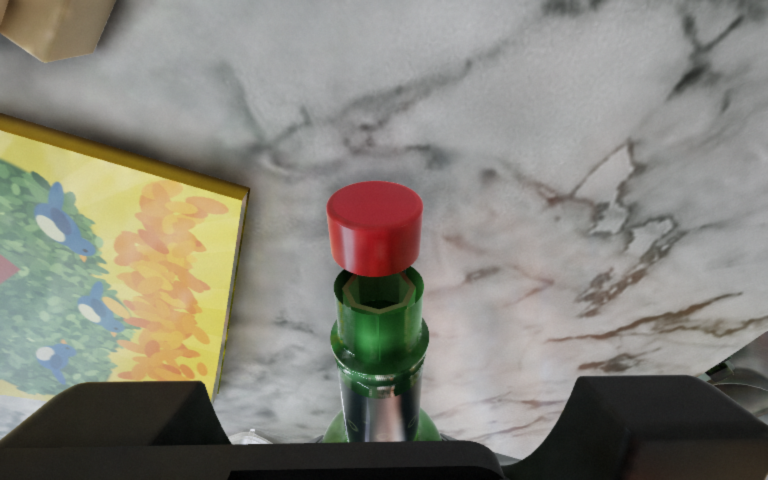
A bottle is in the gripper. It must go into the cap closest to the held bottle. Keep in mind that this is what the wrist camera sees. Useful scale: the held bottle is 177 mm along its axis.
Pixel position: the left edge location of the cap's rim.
x=332, y=247
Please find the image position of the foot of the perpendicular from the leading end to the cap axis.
x=376, y=258
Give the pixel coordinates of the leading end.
x=378, y=283
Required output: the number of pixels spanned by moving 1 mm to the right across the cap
3.8
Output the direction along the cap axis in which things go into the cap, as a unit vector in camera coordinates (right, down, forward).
[0.00, -0.80, -0.60]
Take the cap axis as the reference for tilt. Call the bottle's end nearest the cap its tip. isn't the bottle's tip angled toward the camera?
no
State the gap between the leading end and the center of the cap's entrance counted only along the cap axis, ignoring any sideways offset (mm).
4.1
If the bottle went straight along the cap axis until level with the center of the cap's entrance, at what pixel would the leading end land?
x=378, y=271
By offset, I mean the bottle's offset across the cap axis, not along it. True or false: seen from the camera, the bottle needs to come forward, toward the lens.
False
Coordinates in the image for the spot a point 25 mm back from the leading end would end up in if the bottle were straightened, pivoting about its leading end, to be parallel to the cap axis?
x=379, y=344
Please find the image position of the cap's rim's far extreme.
x=375, y=223
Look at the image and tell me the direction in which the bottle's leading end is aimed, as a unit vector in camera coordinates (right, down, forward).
[-0.01, -0.86, -0.52]
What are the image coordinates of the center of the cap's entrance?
x=375, y=246
